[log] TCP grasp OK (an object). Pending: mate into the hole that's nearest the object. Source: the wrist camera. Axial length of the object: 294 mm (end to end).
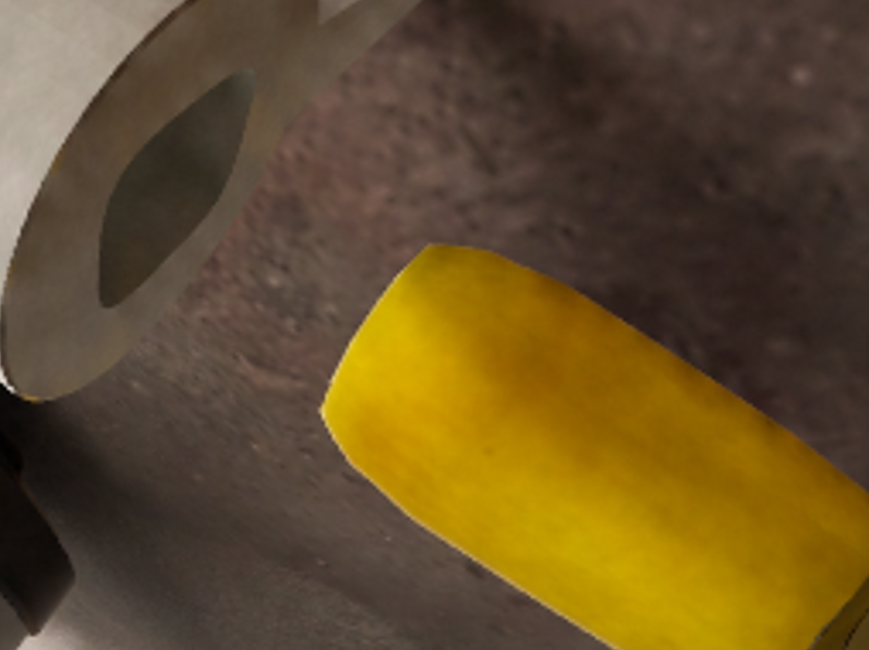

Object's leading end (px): (367, 324)
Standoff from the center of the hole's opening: 31.3 mm
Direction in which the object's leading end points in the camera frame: [-0.84, -0.54, -0.06]
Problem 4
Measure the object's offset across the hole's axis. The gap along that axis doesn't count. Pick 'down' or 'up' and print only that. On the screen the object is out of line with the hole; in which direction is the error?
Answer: down
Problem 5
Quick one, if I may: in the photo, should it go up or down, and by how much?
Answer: Up, 1.2 mm
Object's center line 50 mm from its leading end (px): (682, 528)
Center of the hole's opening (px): (176, 189)
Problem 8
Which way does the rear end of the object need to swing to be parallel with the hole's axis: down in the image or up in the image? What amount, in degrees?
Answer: 0 deg
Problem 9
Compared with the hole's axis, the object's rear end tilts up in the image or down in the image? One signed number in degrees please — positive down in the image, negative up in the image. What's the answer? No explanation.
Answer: 0
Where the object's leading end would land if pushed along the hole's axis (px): (171, 196)
